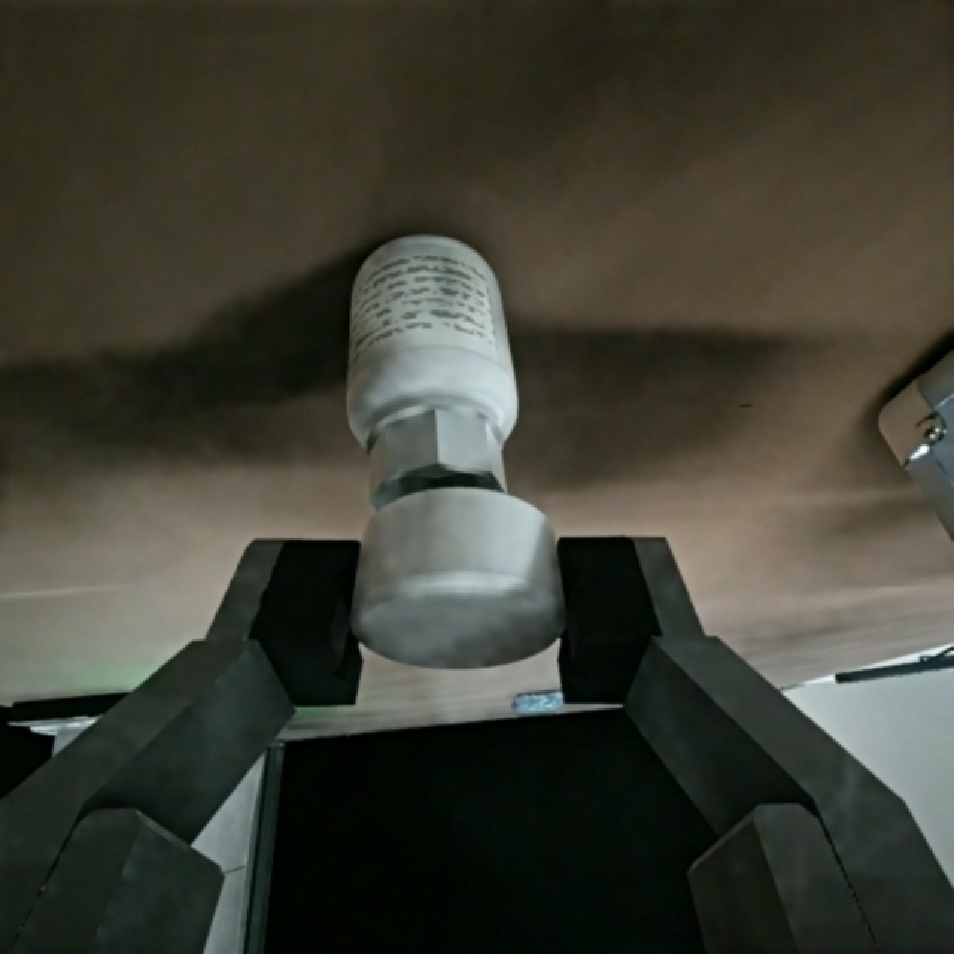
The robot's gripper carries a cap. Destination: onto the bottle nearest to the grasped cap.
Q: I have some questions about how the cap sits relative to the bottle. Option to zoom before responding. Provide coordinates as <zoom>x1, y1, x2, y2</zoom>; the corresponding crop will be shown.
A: <zoom>280, 330, 670, 720</zoom>
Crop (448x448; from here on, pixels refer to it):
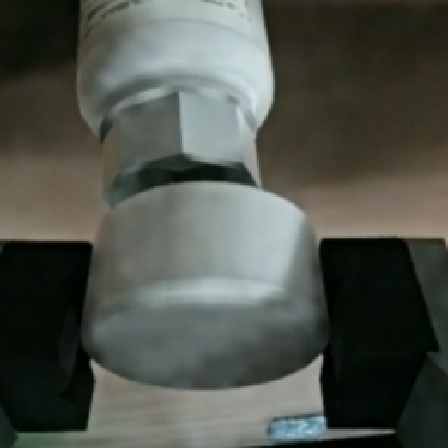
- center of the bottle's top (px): (183, 195)
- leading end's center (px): (206, 247)
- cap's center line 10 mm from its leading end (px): (206, 317)
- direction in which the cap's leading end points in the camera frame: [-0.02, -0.77, 0.64]
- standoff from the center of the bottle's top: 11.7 mm
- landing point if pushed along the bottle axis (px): (200, 173)
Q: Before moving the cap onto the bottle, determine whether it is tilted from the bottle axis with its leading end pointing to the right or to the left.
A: right
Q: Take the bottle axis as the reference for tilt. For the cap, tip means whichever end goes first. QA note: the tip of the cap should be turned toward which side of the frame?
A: Left
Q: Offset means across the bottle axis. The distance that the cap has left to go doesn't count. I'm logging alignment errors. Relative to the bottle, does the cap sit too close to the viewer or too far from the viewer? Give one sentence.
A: It sits too close to the viewer.
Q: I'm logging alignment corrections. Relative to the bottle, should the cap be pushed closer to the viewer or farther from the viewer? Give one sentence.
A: It should be pushed farther from the viewer.
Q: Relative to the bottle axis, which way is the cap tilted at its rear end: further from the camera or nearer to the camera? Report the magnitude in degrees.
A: nearer, 9.4°
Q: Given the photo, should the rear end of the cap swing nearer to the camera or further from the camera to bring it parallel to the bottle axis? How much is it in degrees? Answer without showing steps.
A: further, 9.4°
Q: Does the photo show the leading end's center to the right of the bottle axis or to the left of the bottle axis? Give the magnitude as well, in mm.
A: right, 2.7 mm
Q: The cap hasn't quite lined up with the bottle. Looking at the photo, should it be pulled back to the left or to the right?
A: It should be pulled back to the left.
